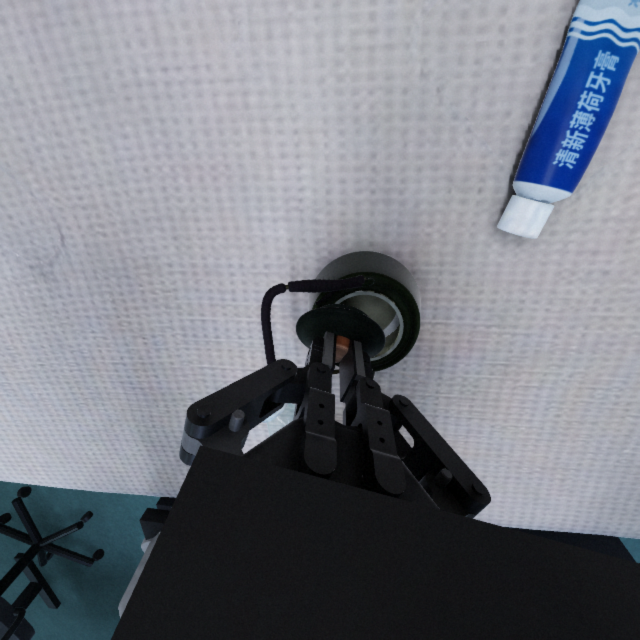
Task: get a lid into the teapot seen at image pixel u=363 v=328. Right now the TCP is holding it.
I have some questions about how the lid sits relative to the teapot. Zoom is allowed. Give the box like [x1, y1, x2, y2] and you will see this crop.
[240, 180, 450, 390]
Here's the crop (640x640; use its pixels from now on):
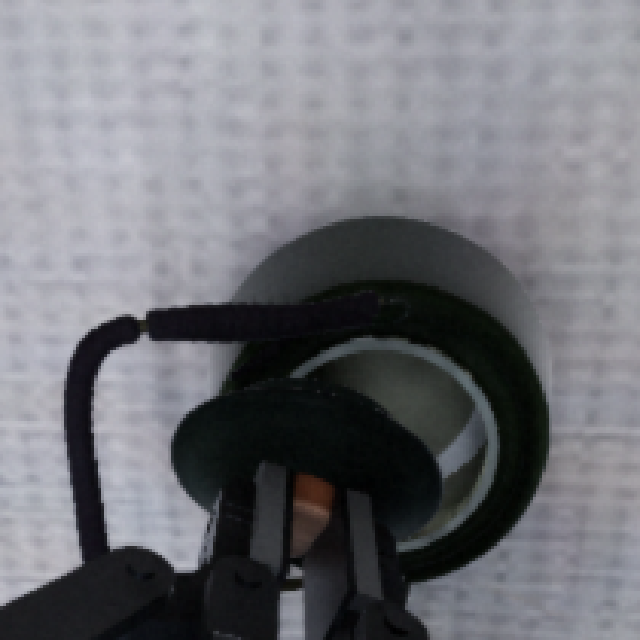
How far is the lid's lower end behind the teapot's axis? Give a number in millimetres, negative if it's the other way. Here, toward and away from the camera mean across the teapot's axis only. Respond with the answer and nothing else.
-11.6
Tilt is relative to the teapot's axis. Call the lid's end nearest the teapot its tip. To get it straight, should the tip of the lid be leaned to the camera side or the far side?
Lean it 30° to the far side.
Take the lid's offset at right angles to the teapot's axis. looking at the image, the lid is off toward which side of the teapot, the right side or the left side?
the left side
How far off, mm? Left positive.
15.6 mm
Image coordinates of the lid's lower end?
(312, 435)
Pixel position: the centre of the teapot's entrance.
(377, 452)
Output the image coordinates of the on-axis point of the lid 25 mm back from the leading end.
(293, 528)
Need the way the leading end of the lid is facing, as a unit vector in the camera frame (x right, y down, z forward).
[0.20, -0.80, 0.57]
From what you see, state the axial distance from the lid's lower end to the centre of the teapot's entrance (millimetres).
17.2 mm
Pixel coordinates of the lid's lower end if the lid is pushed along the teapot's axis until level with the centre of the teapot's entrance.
(315, 406)
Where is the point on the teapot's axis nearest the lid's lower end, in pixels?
(377, 483)
